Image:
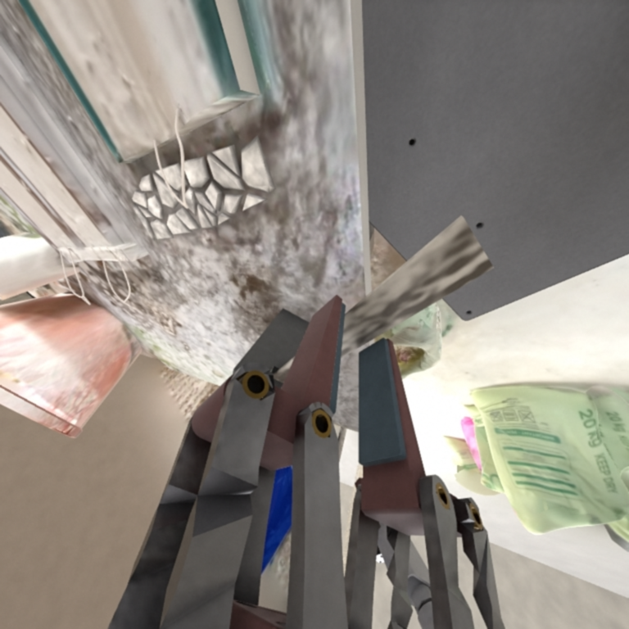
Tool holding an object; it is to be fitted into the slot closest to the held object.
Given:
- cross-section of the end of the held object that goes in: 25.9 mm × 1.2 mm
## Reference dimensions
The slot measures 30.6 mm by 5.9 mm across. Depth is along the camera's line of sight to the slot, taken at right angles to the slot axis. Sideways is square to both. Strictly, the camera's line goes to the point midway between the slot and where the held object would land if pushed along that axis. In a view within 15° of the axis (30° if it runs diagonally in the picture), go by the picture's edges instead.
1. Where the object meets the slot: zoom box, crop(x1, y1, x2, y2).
crop(200, 250, 390, 440)
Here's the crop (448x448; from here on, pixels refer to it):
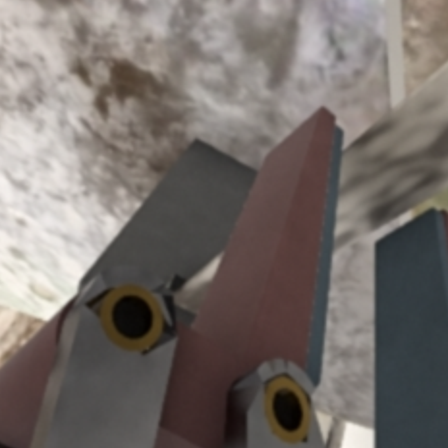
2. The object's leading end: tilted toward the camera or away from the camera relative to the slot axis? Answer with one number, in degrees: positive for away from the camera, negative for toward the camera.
-11
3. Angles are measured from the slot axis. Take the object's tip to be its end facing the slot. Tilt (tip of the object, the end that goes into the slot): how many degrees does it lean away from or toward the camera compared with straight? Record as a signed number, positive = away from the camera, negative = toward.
-11°
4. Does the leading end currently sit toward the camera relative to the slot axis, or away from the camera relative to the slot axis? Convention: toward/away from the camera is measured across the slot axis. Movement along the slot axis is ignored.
Toward
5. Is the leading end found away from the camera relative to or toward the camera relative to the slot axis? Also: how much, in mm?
6.8 mm toward
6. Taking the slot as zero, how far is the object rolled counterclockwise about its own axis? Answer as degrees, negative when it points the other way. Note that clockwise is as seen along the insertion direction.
28
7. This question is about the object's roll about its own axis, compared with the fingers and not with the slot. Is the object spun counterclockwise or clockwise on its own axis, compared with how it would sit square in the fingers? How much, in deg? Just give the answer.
20 degrees counterclockwise
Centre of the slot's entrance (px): (210, 302)
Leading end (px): (194, 312)
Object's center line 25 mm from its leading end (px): (241, 279)
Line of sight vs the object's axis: 40 degrees
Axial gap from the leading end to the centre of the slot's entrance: 2.4 mm
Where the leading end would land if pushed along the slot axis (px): (192, 315)
